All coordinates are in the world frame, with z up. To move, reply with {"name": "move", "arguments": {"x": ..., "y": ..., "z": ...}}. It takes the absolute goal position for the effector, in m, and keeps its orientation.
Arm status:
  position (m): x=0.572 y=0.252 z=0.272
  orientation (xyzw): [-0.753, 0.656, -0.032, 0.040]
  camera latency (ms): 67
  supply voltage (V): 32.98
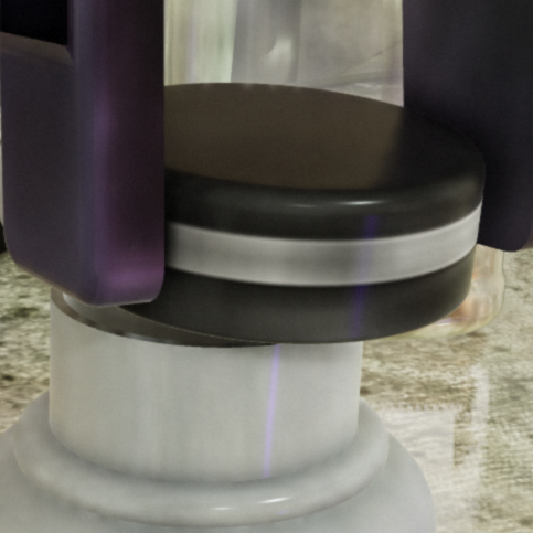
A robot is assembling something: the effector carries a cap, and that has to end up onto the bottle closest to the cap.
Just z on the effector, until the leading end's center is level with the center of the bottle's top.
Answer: {"name": "move", "arguments": {"x": 0.572, "y": 0.252, "z": 0.269}}
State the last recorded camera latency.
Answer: 67 ms
